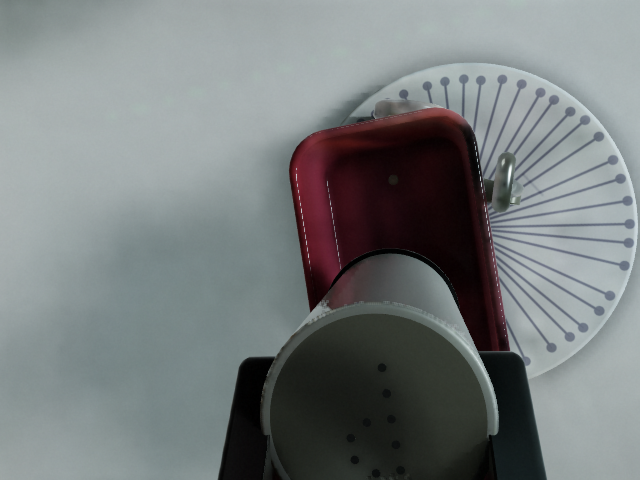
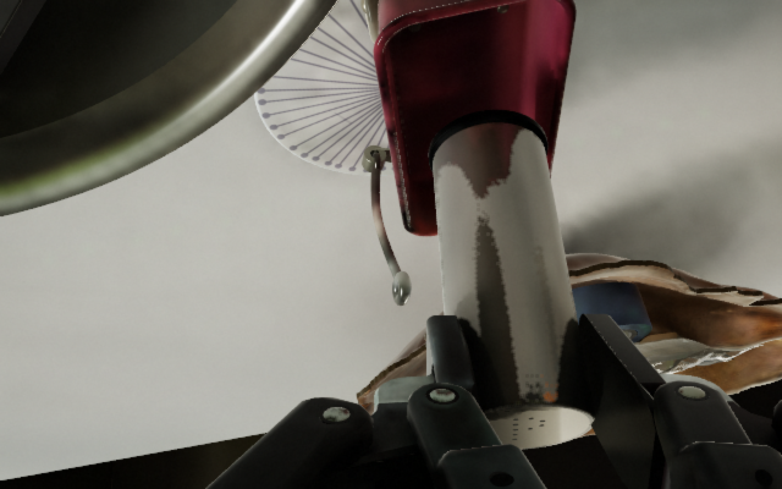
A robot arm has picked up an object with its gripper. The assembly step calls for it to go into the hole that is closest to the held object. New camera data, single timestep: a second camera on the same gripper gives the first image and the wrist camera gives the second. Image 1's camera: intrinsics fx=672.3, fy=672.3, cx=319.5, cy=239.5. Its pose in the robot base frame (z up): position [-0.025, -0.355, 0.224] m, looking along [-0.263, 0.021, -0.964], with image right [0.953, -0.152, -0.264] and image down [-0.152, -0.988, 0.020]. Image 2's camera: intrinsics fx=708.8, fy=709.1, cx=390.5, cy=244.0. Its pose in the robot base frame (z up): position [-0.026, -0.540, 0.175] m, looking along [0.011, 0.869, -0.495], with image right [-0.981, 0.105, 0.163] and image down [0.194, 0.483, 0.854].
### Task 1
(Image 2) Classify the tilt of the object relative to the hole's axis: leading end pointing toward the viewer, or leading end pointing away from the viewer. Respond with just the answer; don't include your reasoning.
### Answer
away
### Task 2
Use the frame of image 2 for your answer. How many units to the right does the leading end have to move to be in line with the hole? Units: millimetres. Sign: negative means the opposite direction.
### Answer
-2
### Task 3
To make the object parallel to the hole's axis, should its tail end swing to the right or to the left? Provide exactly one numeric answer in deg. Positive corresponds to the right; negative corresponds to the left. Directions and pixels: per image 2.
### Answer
+7
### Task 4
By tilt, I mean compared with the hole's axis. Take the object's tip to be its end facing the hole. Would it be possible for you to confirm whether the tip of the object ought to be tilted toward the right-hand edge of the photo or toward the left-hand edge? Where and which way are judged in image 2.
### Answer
It ought to be tilted toward the left-hand edge.
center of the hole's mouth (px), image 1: [402, 311]
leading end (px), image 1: [391, 314]
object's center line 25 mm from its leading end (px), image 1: [388, 334]
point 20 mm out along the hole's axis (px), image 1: [389, 322]
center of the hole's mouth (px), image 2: [476, 139]
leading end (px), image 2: [487, 149]
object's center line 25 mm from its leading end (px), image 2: [496, 221]
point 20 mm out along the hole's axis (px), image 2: [492, 195]
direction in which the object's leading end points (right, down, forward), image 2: [-0.03, -0.84, 0.54]
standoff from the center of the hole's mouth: 4 mm
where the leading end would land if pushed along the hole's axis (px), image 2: [483, 138]
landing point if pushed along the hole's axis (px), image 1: [393, 312]
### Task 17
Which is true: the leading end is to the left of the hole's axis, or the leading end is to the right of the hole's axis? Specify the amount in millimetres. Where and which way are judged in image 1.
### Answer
2 mm left
